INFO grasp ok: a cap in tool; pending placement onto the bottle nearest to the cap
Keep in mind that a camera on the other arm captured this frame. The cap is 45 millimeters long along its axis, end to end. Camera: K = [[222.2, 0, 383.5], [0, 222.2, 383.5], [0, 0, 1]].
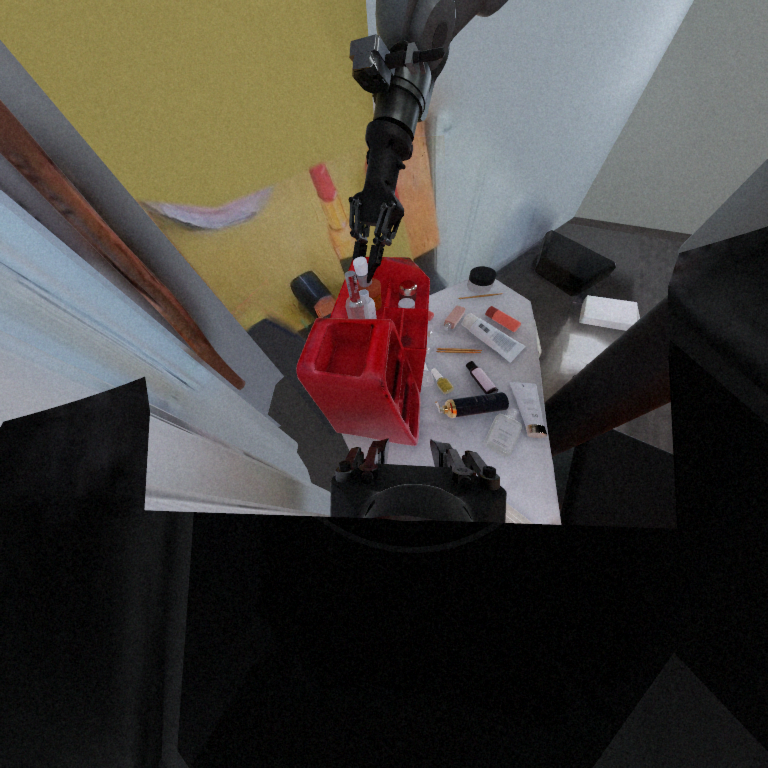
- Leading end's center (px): [365, 283]
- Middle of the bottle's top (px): [363, 292]
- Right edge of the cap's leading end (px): [372, 281]
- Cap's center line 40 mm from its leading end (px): [360, 263]
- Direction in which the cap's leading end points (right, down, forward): [0.18, 0.47, 0.86]
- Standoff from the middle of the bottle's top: 16 mm
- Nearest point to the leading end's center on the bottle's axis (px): [362, 285]
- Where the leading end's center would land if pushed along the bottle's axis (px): [366, 290]
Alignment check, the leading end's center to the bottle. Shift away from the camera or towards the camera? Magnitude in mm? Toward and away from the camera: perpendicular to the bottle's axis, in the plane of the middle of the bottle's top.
Hard to tell from this view: probably between 11 mm towards and 3 mm away. A closer look or another angle would help.
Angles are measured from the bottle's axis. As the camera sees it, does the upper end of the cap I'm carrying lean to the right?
No
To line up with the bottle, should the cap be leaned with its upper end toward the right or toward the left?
Its upper end should be leaned toward the right.
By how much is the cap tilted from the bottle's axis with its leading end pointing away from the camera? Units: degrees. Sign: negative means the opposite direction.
3
